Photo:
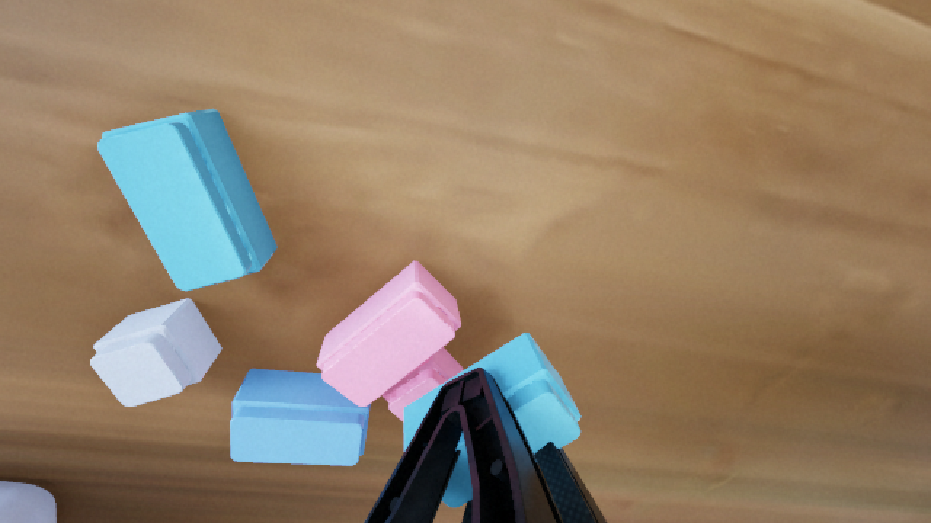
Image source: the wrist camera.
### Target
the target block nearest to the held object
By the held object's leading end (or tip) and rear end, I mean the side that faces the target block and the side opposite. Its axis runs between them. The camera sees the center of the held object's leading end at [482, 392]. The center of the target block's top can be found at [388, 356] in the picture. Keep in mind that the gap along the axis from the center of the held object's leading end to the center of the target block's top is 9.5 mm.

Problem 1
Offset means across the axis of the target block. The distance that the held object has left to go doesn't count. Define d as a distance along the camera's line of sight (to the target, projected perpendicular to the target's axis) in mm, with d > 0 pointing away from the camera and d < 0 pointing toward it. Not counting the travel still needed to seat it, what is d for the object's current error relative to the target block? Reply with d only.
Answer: 9
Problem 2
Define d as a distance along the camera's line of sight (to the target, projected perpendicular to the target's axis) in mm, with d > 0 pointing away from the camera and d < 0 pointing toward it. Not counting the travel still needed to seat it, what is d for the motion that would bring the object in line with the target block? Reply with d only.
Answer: -9
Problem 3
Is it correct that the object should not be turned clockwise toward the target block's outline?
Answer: Yes
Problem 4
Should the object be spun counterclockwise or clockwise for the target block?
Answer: Counterclockwise
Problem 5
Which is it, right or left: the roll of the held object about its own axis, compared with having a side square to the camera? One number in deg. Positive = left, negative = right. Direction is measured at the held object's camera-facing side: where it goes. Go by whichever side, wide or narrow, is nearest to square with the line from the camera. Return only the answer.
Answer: 21
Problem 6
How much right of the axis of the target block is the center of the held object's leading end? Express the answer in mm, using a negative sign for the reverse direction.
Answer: 25
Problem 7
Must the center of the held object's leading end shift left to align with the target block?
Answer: yes
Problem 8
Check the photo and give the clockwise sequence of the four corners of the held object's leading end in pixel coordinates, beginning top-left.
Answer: [401, 408], [527, 330], [561, 377], [443, 448]
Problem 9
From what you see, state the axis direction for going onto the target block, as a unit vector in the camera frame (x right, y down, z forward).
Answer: [-0.13, -0.39, 0.91]
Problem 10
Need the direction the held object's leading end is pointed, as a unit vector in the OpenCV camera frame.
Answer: [-0.14, -0.41, 0.90]
